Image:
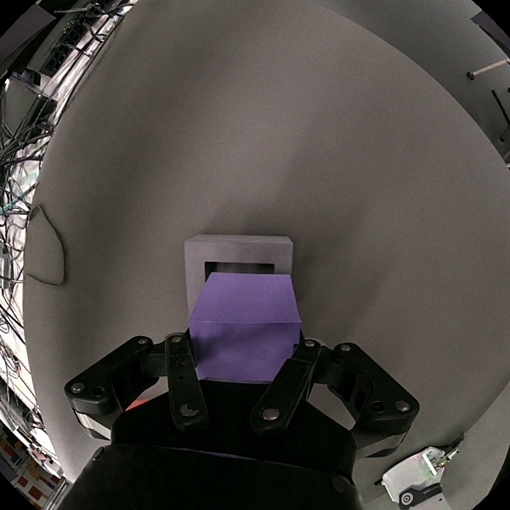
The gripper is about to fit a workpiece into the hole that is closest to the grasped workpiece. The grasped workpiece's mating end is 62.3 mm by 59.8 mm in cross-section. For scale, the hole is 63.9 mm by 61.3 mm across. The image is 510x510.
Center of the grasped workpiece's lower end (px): (250, 306)
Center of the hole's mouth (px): (239, 295)
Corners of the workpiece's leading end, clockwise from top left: (211, 271), (291, 274), (285, 335), (215, 332)
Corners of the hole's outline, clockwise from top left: (204, 261), (277, 263), (273, 326), (207, 323)
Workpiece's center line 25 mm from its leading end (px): (248, 324)
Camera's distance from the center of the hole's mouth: 20.8 cm
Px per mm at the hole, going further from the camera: 1.0
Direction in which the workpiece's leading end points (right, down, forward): [0.05, -0.32, 0.95]
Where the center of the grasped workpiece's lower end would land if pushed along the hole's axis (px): (252, 296)
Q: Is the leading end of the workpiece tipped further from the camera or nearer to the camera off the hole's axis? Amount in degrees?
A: 6.9° nearer
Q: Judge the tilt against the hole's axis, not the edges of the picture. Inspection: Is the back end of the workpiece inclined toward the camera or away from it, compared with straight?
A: The back end is inclined 6.9° away from the camera.
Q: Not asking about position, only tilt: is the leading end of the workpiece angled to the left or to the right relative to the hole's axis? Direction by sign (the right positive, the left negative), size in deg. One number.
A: -1.4
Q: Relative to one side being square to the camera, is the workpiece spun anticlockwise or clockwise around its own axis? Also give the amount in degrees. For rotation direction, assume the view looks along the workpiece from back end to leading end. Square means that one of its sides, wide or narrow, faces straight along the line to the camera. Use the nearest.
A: 5.6° anticlockwise
